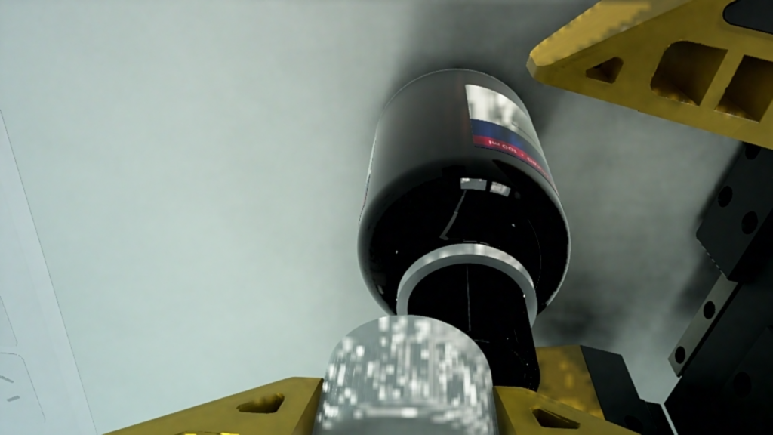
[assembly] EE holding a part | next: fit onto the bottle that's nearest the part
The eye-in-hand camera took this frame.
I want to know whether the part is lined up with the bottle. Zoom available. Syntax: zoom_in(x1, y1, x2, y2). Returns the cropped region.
zoom_in(310, 5, 740, 435)
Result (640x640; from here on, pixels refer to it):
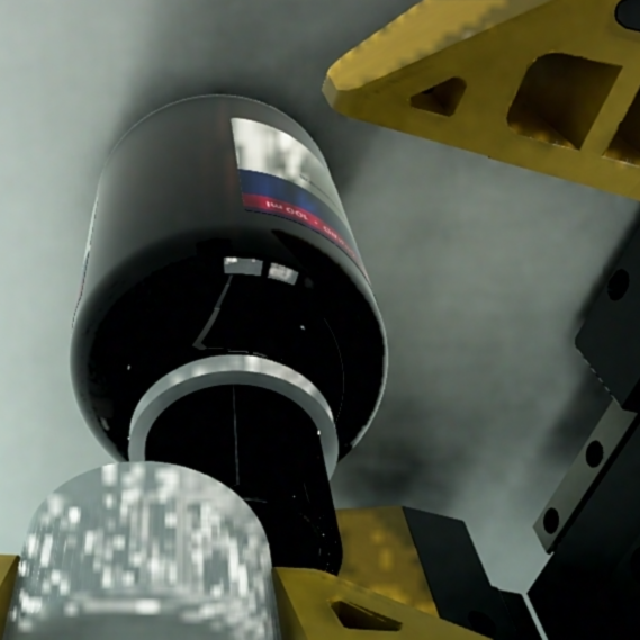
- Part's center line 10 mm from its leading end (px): [142, 629]
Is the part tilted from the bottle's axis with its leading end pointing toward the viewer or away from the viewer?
Away
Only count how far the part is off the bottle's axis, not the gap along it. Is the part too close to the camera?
Yes.
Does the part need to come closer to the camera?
No.
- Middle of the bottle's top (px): [240, 558]
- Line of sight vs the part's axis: 42.0 degrees
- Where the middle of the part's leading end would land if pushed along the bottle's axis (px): [146, 536]
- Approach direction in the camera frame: [0.06, -0.54, 0.84]
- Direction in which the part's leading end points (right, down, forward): [0.06, -0.45, 0.89]
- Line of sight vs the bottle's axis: 48.0 degrees
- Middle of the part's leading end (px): [145, 561]
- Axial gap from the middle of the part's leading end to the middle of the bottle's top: 4 mm
